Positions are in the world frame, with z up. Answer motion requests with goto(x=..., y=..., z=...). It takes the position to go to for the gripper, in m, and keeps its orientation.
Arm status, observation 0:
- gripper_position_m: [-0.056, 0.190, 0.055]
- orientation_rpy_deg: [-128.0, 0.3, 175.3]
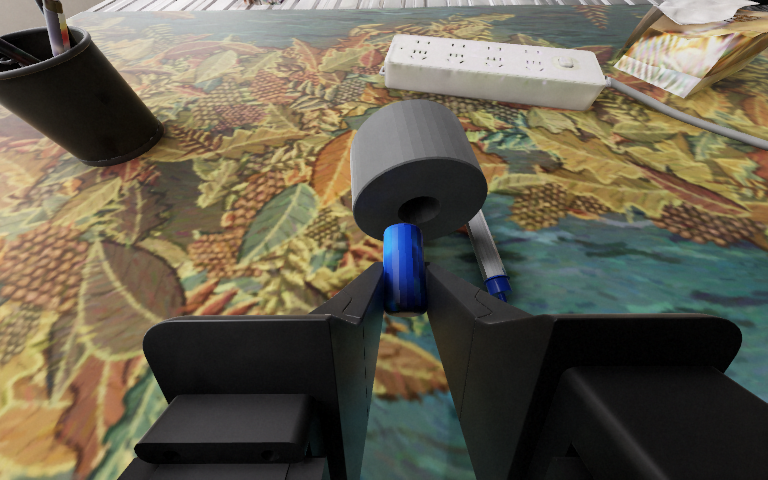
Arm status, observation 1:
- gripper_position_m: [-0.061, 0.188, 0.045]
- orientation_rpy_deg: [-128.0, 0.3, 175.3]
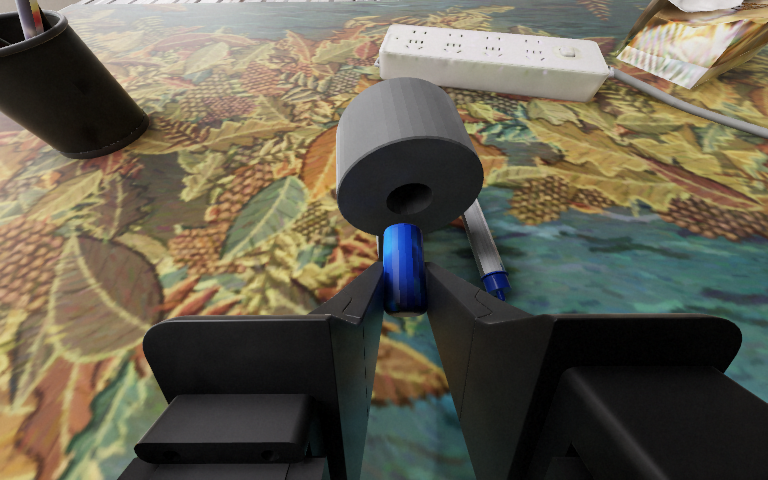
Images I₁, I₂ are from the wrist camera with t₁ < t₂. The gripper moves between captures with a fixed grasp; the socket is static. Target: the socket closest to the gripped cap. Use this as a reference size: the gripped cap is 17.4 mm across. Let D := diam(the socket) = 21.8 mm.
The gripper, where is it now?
[-0.061, 0.188, 0.045]

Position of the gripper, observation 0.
[-0.056, 0.190, 0.055]

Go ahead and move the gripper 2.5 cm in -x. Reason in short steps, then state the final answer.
Now at [-0.061, 0.188, 0.045]
Move by [-0.025, 0.000, 0.000]
x: -0.061 - 0.025 = -0.086
y: 0.188 + 0.000 = 0.188
z: 0.045 + 0.000 = 0.045
Answer: goto(x=-0.086, y=0.188, z=0.045)
